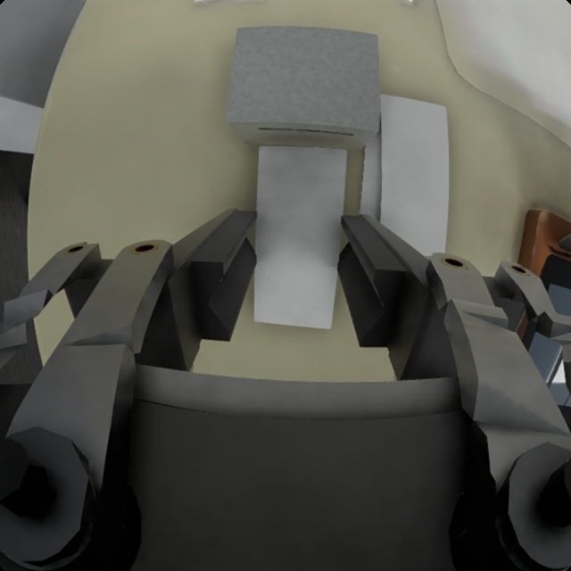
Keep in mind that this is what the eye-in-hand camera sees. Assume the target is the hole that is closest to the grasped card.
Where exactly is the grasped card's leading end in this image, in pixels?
[302, 147]
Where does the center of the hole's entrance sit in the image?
[305, 130]
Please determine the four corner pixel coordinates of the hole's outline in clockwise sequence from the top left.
[257, 128], [354, 134], [353, 135], [258, 129]
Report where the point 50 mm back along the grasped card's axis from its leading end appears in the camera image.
[295, 271]
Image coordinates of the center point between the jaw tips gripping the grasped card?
[297, 238]
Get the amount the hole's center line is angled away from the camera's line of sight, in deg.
73°
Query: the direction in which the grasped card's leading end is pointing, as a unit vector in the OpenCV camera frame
[0.05, -0.95, -0.31]
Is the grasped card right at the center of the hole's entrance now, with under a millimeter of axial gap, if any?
no
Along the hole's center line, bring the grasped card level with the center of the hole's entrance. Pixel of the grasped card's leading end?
[303, 135]
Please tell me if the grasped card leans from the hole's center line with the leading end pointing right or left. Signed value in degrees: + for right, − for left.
0
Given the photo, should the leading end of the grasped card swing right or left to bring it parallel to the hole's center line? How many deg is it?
0°
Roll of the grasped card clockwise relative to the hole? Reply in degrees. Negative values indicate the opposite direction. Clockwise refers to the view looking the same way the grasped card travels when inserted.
-4
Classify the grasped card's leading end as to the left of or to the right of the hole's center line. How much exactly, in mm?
left, 1 mm
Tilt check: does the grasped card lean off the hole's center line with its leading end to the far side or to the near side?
near side
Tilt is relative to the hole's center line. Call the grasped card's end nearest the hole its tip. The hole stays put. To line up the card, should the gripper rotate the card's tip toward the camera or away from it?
Rotate the tip 3° away from the camera.
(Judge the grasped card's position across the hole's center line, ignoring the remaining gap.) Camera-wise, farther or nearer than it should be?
Farther
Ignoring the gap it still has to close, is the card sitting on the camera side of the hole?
No
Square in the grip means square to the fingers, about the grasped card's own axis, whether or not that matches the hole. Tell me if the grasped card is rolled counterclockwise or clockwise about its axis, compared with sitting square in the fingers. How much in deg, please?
counterclockwise, 6°
